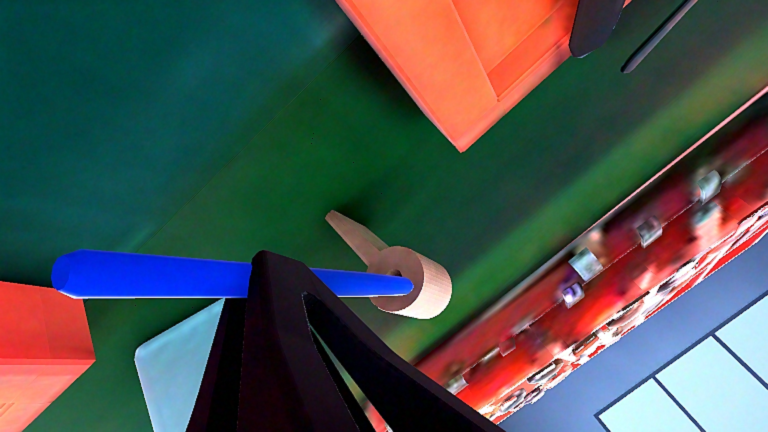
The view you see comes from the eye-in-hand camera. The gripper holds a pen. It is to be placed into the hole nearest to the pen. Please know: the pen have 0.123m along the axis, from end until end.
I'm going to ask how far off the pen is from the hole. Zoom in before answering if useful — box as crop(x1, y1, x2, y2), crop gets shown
crop(370, 250, 480, 360)
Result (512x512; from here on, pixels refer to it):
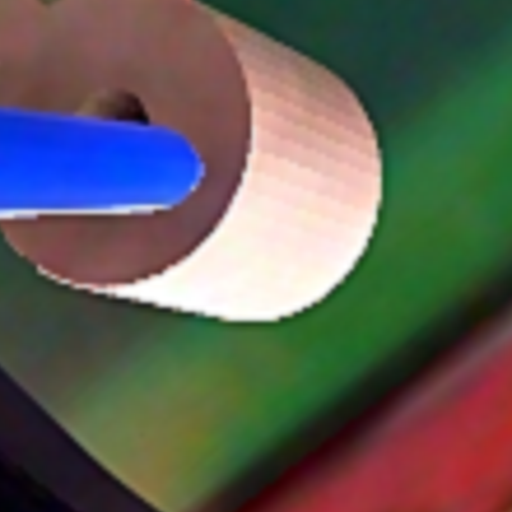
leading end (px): (185, 168)
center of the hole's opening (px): (110, 131)
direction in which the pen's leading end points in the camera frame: [0.49, 0.15, 0.86]
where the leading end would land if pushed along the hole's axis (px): (200, 173)

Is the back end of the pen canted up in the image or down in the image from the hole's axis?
down

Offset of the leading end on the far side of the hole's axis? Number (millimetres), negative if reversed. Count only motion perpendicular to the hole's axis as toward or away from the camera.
-9.4

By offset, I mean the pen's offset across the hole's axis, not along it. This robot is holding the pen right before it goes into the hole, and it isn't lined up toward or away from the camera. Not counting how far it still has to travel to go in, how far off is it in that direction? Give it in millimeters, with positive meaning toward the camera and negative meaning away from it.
+9.4 mm
